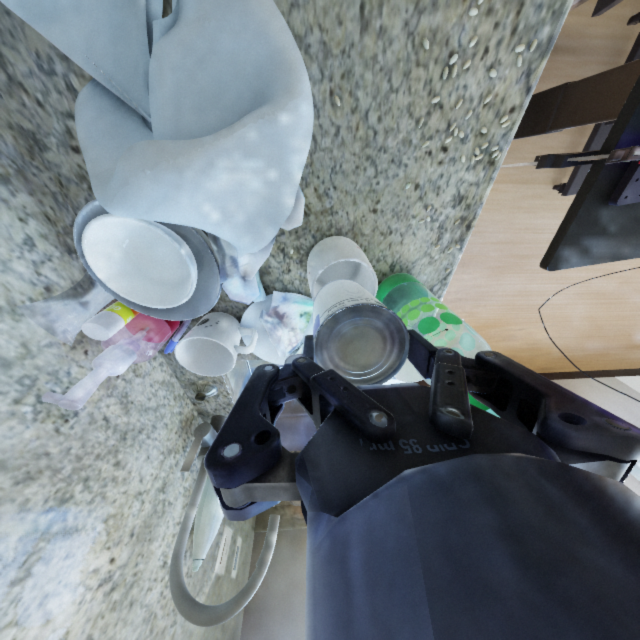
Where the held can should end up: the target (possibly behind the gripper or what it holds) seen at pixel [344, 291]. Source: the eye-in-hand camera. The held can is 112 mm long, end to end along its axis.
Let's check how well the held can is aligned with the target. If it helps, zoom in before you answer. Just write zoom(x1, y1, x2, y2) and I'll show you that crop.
zoom(250, 220, 470, 440)
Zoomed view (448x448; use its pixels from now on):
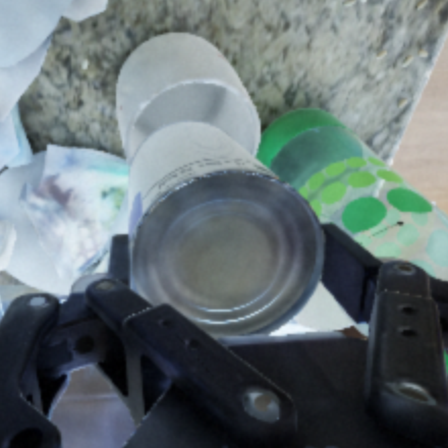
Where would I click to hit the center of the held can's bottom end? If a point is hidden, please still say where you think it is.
[187, 179]
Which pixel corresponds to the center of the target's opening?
[193, 144]
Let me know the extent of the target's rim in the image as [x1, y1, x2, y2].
[129, 82, 256, 196]
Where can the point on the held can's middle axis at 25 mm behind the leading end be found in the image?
[193, 192]
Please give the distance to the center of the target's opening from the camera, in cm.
26.7 cm
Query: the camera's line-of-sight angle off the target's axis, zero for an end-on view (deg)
29
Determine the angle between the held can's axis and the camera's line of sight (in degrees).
19
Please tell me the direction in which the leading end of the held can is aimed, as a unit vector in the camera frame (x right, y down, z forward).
[-0.03, -0.35, 0.94]
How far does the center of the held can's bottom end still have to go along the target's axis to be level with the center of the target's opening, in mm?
Can't tell exactly at this size: about 13 to 41 mm. A closer look would settle it.
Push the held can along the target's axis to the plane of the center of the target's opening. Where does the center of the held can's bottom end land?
[183, 166]
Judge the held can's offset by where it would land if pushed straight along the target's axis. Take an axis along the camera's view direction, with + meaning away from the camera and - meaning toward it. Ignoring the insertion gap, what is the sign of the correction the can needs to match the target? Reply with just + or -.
-
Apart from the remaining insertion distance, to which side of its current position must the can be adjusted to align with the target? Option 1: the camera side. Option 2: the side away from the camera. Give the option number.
1
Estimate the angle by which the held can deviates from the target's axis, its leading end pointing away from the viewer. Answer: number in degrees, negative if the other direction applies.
15
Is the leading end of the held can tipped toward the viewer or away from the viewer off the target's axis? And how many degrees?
15° away
